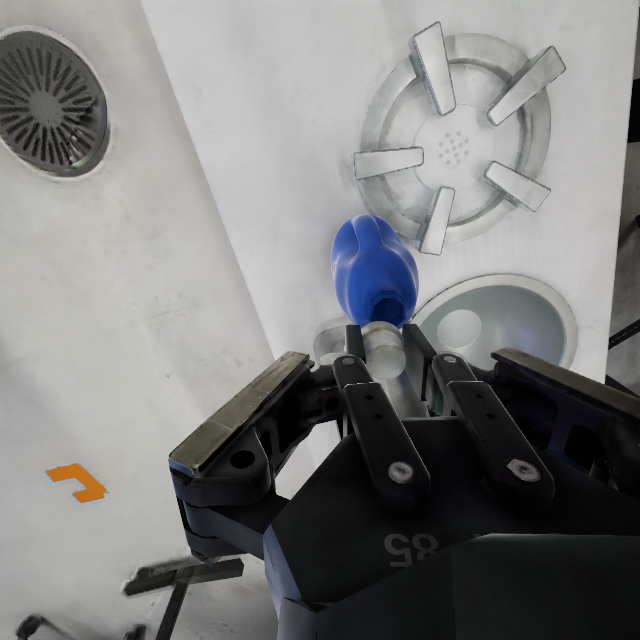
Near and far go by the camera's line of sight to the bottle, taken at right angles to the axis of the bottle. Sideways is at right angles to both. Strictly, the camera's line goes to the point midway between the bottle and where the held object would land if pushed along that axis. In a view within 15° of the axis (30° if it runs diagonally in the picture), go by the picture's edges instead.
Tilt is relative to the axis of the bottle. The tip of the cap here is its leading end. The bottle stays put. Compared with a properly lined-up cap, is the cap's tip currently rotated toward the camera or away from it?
The tip is rotated 4.3° away from the camera.

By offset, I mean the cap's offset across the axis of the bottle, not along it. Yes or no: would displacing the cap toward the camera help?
Yes

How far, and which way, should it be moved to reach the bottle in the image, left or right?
10.4 mm right

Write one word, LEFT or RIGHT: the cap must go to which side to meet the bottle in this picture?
RIGHT
